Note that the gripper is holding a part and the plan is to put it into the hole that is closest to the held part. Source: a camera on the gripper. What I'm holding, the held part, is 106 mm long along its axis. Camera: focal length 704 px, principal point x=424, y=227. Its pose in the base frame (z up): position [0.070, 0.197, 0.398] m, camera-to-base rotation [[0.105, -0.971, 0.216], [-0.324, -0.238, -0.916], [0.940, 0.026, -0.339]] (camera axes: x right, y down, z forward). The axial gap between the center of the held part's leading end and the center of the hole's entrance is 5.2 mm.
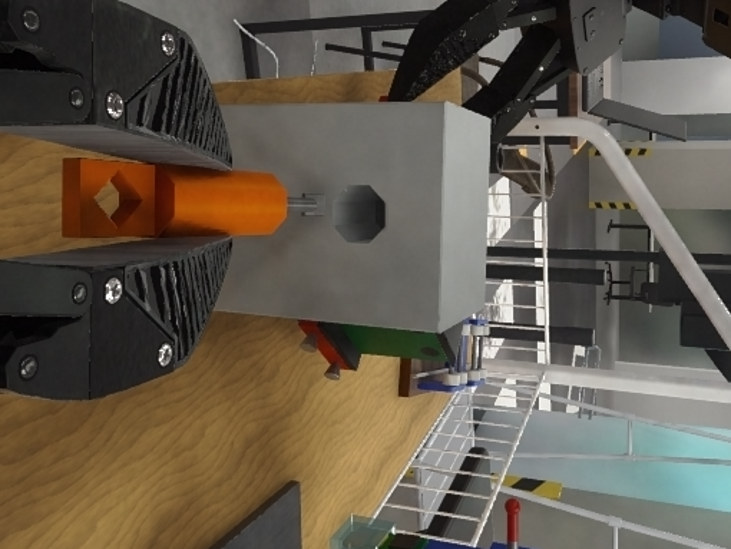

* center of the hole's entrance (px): x=358, y=214
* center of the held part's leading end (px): x=323, y=205
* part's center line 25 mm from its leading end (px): x=282, y=204
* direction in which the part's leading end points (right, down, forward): [0.41, -0.01, 0.91]
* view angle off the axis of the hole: 25°
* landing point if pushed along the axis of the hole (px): x=330, y=205
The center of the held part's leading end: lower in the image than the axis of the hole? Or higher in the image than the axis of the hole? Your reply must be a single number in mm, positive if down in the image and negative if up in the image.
-3.7
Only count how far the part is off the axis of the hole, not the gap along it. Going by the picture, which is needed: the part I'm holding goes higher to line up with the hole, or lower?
lower
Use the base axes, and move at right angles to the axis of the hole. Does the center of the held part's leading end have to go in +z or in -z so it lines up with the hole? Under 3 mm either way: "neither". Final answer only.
+z
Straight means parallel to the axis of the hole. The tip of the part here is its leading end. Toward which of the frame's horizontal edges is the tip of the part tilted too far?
Toward the bottom edge
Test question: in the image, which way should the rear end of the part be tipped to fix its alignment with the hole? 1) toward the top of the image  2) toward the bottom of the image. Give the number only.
2
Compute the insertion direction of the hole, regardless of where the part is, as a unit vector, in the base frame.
[0.28, -0.96, 0.00]
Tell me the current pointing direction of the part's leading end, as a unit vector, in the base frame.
[0.25, -0.97, 0.07]
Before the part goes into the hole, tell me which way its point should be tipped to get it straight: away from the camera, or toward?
Away
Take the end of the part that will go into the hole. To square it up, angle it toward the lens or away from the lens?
Away from the lens
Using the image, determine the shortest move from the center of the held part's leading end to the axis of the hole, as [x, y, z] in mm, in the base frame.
[-3.0, -0.9, 11.5]
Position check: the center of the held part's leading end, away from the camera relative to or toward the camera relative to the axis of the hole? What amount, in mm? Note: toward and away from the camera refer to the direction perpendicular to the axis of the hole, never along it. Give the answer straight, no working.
11.3 mm away
